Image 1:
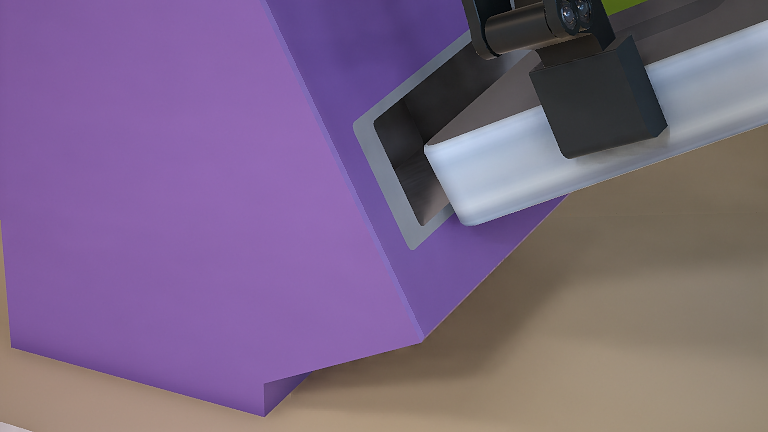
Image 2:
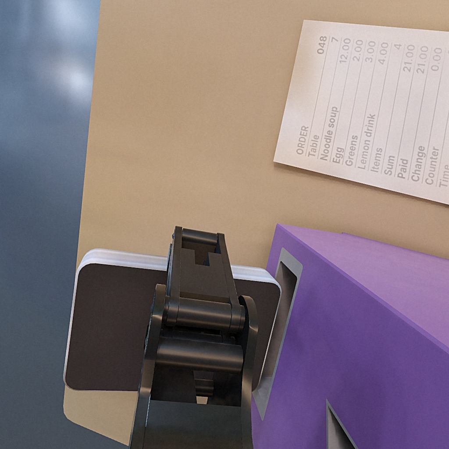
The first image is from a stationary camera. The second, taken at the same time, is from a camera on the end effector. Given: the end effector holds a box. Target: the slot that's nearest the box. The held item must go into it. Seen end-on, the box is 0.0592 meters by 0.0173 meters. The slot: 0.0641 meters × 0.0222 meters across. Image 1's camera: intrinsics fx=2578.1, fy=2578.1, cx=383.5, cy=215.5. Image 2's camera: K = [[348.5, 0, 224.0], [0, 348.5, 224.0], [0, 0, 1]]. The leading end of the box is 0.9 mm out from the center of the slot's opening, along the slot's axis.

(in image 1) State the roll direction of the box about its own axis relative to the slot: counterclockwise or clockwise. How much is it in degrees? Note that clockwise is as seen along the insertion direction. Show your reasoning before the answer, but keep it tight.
Across its leading end, its midline runs from (476, 96) to (516, 172)
Matched to the slot, that would run from (476, 96) to (515, 173)
So it's rolled about 0°
Answer: 0 degrees

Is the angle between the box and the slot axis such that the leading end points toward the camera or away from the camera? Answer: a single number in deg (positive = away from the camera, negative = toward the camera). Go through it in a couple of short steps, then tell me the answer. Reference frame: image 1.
Leading end at (496, 134)
50 mm back along its center line: (708, 55)
If it were straight, that would be at (714, 67)
The difference has a component of 1.7 px toward the camera
At about 2.45 px/mm, that's 1.7 / 2.45 = 0.7 mm
Its tail end leans asin(0.7 / 50) = 1° that way, so its leading end points away from the camera
Answer: 1

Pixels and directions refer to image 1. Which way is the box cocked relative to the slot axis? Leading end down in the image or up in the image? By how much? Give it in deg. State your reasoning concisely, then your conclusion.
Leading end at (496, 134)
50 mm back along its center line: (708, 55)
If it were straight, that would be at (714, 67)
The difference has a component of 12.2 px up in the image
At about 5.36 px/mm, that's 12.2 / 5.36 = 2.3 mm
Its tail end leans asin(2.3 / 50) = 3° that way, so its leading end points down in the image
Answer: 3 degrees down

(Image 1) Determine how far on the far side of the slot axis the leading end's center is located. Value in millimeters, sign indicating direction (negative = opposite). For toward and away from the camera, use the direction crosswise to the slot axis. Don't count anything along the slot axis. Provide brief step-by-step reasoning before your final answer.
Image 1: leading end at (496, 134), slot at (470, 111)
Image 2: leading end at (264, 331), slot at (272, 331)
Let g be the gap along the axis, d the offset away from image 1's camera, and s the offset downward in image 1
s ≈ 5.9 mm
In image 1 it looks 3.6 mm out along the axis: 0.85 g + 0.53 d = 3.6
In image 2 it looks 0.0 mm across the axis (down is positive): 0.74 d - 0.67 s = 0.0
Solving: g = 0.9 mm, d = 5.3 mm
Answer: 5.3

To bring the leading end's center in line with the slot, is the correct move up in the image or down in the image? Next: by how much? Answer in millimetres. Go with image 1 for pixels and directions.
5.9 mm up

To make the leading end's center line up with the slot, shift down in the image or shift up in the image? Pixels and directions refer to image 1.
Up
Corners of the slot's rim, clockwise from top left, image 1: (371, 122), (515, 5), (558, 102), (421, 228)
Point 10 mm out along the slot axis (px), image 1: (511, 98)
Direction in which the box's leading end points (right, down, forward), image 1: [-0.77, 0.28, 0.58]
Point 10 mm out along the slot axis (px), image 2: (252, 329)
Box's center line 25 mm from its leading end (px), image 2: (216, 327)
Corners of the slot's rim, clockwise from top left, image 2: (280, 260), (297, 277), (264, 407), (252, 375)
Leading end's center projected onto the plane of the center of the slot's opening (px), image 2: (266, 331)
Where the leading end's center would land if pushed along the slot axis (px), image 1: (492, 135)
